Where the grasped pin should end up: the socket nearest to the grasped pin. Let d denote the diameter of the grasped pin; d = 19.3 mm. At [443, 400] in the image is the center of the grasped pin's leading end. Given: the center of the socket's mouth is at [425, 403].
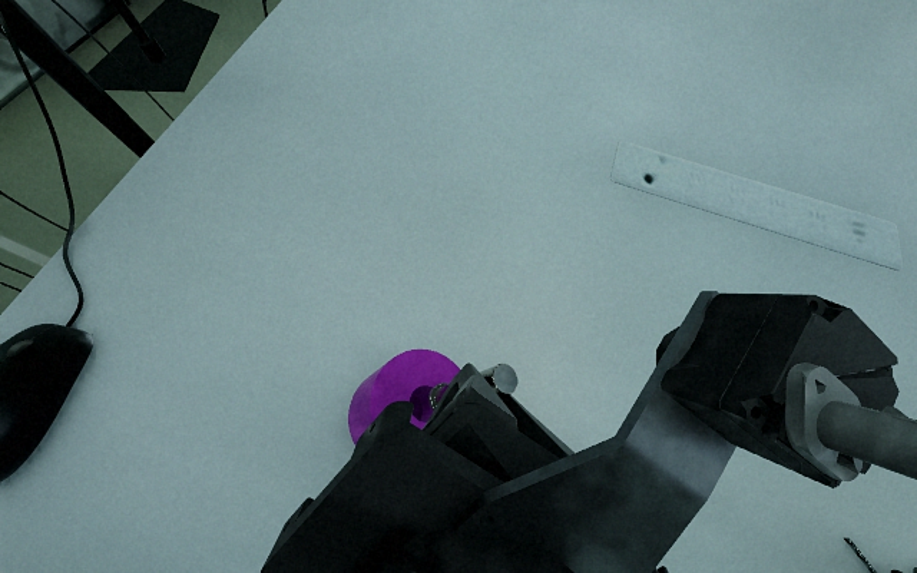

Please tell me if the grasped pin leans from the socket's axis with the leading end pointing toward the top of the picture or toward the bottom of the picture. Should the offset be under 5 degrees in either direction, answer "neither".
neither
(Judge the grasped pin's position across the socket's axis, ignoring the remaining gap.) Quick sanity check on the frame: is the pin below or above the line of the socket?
Below
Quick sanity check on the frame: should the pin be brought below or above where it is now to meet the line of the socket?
Above
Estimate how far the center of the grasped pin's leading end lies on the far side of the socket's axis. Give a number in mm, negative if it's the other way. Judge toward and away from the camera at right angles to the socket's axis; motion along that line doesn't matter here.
1.7
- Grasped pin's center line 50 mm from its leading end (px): [488, 384]
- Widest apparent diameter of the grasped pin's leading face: 34 px
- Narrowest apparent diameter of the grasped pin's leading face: 29 px
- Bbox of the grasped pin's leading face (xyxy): [428, 383, 457, 417]
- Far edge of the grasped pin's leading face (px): [456, 395]
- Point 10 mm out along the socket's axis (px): [432, 401]
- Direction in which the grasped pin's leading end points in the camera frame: [-0.47, 0.40, 0.79]
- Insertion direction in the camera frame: [-0.47, 0.41, 0.78]
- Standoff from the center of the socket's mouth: 20.3 mm
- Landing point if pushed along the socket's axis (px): [429, 405]
